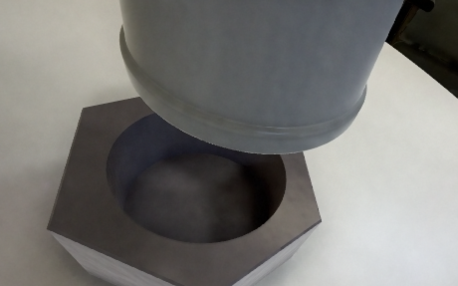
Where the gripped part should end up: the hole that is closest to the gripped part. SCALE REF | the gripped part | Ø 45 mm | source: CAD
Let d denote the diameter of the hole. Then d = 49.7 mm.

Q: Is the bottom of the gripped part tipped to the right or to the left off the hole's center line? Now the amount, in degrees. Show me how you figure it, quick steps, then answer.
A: Bottom at (253,72)
10 mm back along its center line: (261,20)
If it were straight, that would be at (264,20)
The difference has a component of 4.0 px to the left
At about 5.96 px/mm, that's 4.0 / 5.96 = 0.7 mm
Its top leans asin(0.7 / 10) = 4° that way, so its bottom points to the right
Final answer: Right, 4 degrees

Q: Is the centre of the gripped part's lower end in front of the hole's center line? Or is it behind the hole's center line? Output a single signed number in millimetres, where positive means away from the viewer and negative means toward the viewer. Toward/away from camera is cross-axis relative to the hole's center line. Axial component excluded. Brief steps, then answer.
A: Bottom at (253,72), hole at (206,165)
Gap along the axis ≈ 33.3 mm
Pushed straight in, it lands at (232,172)
Its miss has a component of 2.7 px toward the viewer
Scale that way ≈ 2.62 px/mm
Offset = 2.7 / 2.62 = 1.0 mm
Final answer: -1.0

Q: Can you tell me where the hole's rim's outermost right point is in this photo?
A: (286,178)

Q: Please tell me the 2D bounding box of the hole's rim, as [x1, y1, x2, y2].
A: [106, 107, 286, 242]
